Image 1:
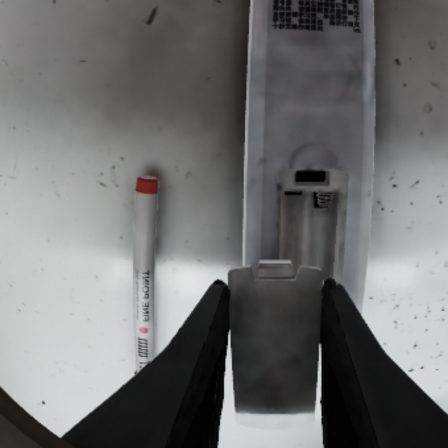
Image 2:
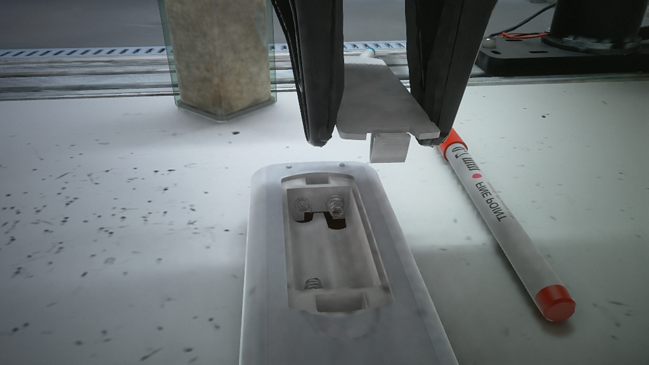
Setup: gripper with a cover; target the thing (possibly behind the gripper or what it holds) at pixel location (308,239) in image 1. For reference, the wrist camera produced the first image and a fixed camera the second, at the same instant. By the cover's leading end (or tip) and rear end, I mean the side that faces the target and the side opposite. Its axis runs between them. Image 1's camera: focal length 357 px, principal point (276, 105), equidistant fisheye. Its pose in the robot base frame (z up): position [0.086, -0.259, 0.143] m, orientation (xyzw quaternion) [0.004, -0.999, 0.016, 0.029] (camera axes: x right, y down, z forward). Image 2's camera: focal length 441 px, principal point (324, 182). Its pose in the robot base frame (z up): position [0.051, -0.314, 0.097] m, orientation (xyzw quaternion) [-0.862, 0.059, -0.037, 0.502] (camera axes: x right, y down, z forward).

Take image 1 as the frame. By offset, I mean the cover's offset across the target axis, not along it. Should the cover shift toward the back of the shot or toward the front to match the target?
Toward the back
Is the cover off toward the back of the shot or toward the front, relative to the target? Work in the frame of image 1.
Toward the front
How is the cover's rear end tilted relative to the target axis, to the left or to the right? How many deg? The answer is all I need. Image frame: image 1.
left, 1 deg
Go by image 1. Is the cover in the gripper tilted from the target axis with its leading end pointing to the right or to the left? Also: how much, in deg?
right, 1 deg
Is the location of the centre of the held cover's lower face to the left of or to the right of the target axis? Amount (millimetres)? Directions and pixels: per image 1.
left, 12.4 mm
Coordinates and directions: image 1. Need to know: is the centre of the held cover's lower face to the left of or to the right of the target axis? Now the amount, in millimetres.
left, 12.4 mm
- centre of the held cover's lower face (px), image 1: (274, 262)
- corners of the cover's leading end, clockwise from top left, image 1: (259, 258), (290, 258), (290, 265), (259, 265)
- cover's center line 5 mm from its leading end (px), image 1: (274, 268)
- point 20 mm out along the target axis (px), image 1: (317, 260)
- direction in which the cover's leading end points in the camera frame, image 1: [-0.02, 0.09, 1.00]
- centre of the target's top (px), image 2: (332, 241)
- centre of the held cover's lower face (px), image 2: (386, 162)
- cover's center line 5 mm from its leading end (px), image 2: (389, 144)
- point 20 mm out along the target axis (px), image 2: (333, 179)
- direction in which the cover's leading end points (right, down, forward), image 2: [-0.06, 0.84, 0.54]
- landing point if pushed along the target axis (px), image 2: (380, 241)
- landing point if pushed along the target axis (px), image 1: (271, 234)
